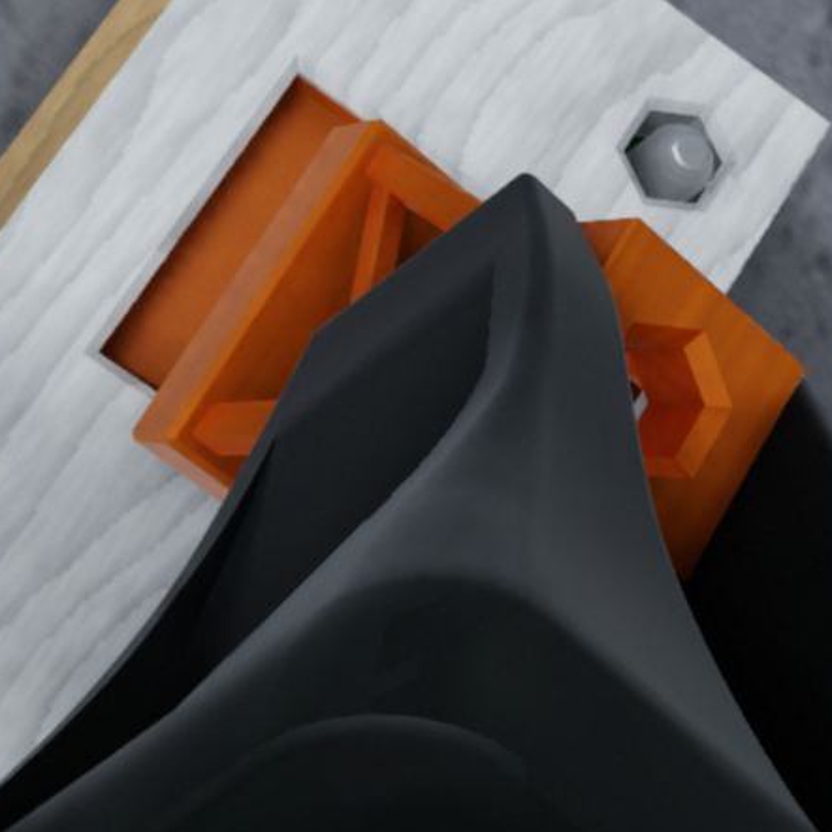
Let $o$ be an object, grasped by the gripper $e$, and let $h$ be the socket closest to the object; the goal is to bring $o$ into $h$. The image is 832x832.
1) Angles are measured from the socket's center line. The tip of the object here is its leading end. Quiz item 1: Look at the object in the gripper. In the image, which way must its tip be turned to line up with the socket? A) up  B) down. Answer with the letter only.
B
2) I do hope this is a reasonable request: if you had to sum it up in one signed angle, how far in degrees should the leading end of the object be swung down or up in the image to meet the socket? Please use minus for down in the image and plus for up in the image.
-9°
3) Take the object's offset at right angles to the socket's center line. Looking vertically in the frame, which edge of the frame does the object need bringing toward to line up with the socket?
The top edge
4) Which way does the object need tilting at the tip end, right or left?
Right
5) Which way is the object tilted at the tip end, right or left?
Left
